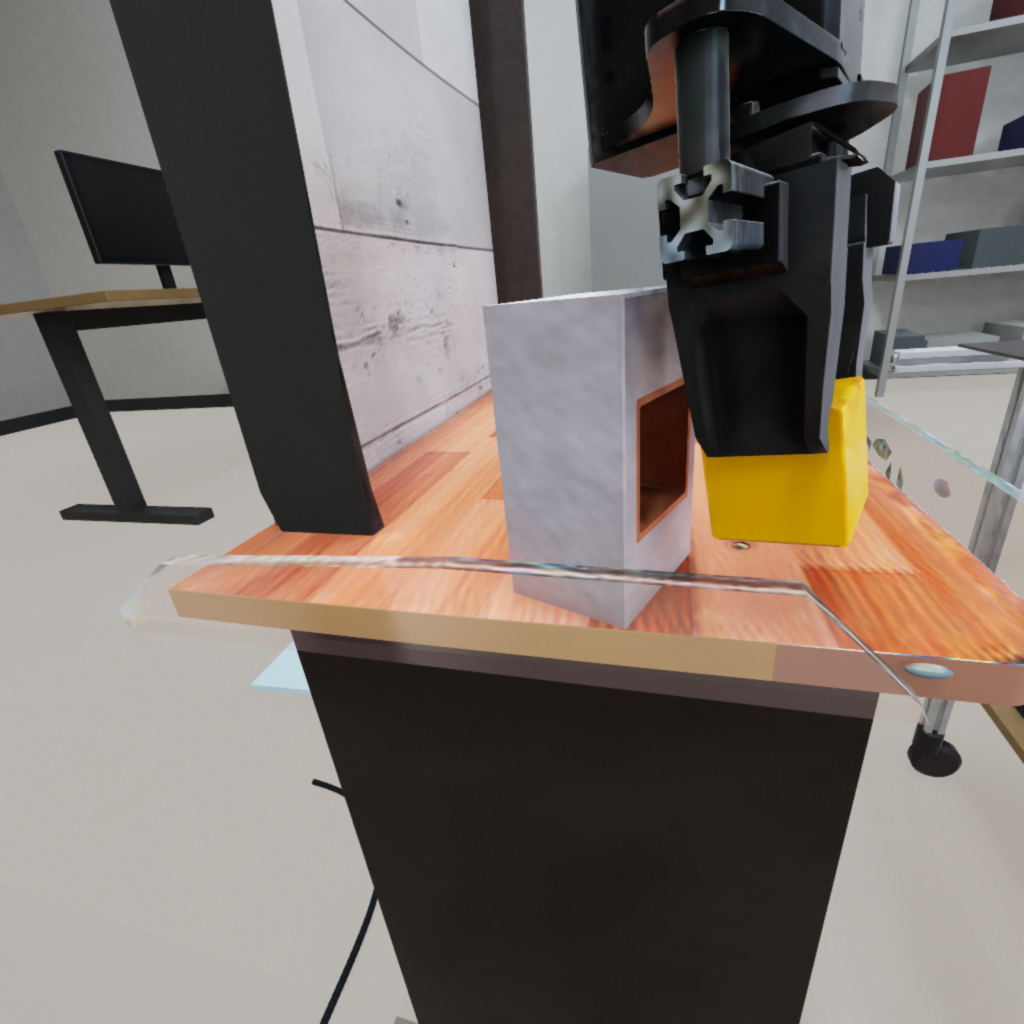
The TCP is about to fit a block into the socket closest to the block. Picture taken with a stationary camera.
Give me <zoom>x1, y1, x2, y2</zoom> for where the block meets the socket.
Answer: <zoom>450, 270, 850, 670</zoom>
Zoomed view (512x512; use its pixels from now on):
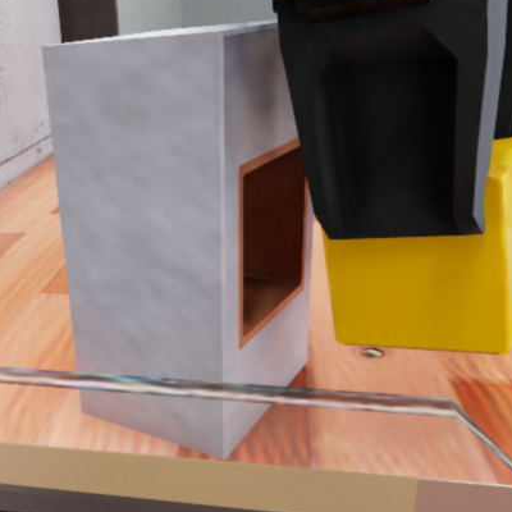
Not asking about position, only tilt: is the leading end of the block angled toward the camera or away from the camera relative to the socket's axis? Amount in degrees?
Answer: Away, 4°
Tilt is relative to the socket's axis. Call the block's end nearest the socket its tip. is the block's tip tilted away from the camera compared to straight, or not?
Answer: yes
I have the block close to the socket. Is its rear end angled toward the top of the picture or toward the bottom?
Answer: Top
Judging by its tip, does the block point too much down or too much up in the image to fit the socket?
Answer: down
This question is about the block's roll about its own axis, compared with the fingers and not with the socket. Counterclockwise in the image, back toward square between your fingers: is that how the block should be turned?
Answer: No
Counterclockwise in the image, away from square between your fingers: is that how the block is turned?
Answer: Yes
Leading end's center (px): (351, 245)
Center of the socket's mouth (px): (276, 236)
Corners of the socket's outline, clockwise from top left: (243, 174), (307, 141), (301, 284), (242, 338)
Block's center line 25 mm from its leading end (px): (500, 239)
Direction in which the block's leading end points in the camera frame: [-0.76, -0.02, 0.65]
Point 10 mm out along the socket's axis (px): (324, 241)
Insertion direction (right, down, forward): [-0.79, -0.17, 0.58]
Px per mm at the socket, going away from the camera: 1.7
